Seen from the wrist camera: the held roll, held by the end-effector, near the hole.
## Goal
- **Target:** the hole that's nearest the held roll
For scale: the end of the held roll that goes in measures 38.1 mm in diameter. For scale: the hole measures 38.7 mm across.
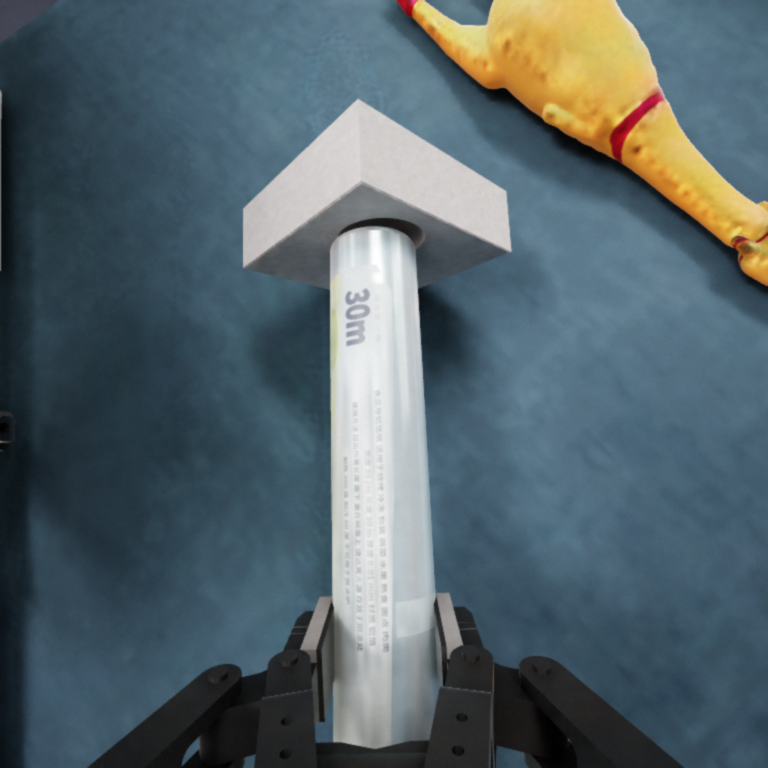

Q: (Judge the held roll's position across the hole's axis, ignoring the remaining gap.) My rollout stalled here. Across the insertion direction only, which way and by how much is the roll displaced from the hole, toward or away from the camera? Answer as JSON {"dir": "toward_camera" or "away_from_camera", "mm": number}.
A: {"dir": "away_from_camera", "mm": 3.4}
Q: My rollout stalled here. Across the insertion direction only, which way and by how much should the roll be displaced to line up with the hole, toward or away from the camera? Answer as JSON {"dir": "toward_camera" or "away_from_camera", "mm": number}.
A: {"dir": "toward_camera", "mm": 3.4}
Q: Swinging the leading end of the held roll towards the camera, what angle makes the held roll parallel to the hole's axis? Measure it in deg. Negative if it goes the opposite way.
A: +5.0
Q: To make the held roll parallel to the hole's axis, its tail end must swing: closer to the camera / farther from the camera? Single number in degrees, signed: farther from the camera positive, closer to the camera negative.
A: +5.0
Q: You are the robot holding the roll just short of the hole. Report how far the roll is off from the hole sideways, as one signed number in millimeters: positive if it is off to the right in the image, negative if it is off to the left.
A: -3.6 mm
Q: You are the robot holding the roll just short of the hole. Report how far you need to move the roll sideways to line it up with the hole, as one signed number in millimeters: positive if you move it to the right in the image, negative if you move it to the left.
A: +3.6 mm
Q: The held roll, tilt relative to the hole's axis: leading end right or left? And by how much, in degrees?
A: right, 0.4 deg
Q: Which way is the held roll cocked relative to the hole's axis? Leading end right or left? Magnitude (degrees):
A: right, 0.4 deg
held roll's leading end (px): [372, 247]
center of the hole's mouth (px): [380, 240]
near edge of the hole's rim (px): [380, 217]
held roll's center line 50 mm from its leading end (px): [376, 354]
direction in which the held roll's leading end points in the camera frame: [-0.04, -0.97, 0.23]
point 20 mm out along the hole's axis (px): [382, 283]
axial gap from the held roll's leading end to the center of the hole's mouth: 1.7 mm
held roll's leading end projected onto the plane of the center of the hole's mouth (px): [372, 244]
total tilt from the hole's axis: 5.0 deg
